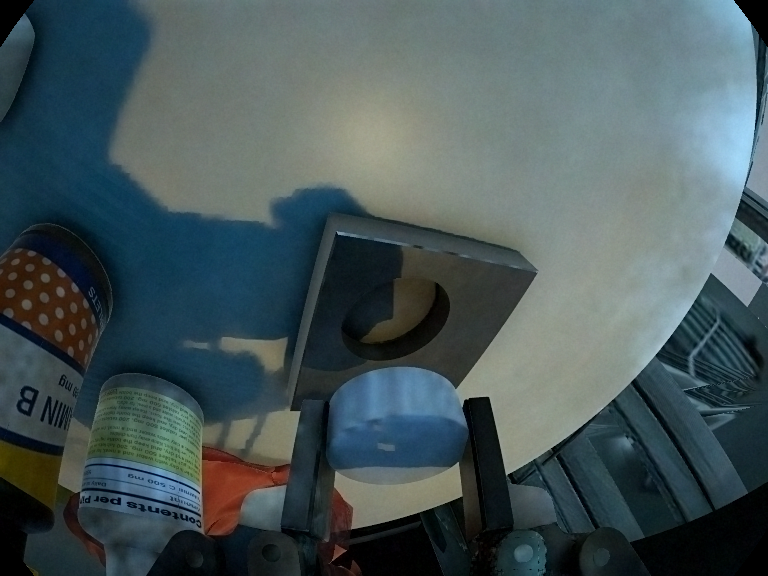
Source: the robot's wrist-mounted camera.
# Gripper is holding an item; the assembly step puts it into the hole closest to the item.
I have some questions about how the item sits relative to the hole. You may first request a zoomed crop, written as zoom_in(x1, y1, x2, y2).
zoom_in(240, 200, 510, 470)
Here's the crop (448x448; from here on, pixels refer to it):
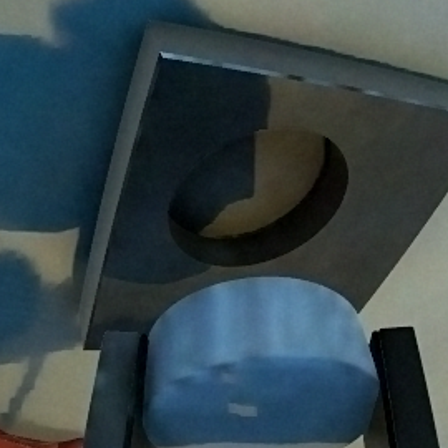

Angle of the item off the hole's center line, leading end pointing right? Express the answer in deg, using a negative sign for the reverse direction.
9

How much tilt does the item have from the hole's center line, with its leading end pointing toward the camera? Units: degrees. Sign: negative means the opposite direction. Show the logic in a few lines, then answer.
If it were straight, the item would be seen about 64° from end-on
It's seen about 53° from end-on
Its tail end leans 64 - 53 = 11° toward the camera, so its leading end points away from the camera
So: -11

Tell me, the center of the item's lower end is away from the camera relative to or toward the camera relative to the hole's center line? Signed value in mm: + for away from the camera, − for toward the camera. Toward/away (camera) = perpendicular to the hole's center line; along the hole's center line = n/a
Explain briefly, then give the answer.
Leading end at (255,352), hole at (261,204)
Gap along the axis ≈ 30.5 mm
Pushed straight in, it lands at (213,233)
Its miss has a component of 8.3 px away from the camera
Scale that way ≈ 3.02 px/mm
Offset = 8.3 / 3.02 = 2.7 mm
So: 2.7
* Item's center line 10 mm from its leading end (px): (261,398)
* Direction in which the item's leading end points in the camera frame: [-0.08, -0.50, 0.86]
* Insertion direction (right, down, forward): [-0.28, -0.61, 0.74]
